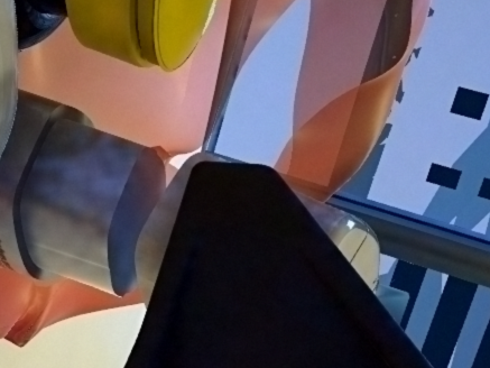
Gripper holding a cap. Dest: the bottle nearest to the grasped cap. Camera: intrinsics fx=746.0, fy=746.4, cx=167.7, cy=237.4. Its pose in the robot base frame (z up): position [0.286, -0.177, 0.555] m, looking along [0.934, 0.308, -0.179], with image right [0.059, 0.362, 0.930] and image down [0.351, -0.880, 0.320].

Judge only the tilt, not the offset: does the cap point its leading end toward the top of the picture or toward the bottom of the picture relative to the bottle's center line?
Up

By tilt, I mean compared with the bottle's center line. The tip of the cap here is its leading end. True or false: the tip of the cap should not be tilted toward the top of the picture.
True

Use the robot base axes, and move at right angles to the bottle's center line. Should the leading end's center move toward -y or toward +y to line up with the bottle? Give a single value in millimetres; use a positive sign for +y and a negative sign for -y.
1

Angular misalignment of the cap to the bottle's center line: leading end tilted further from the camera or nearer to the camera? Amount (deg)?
Further, 17°

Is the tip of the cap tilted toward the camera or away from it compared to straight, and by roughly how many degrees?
Away from the camera, 17°

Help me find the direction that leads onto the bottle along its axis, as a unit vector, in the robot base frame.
[0.00, 0.00, -1.00]

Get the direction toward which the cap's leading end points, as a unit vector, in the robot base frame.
[0.24, 0.19, -0.95]

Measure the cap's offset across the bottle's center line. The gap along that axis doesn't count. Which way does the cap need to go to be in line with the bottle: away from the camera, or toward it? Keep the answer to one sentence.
It needs to go away from the camera.
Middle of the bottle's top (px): [139, 226]
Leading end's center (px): [202, 251]
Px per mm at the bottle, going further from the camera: 1.2
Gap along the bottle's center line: 13 mm
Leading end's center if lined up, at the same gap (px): [204, 249]
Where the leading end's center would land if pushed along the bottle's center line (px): [136, 228]
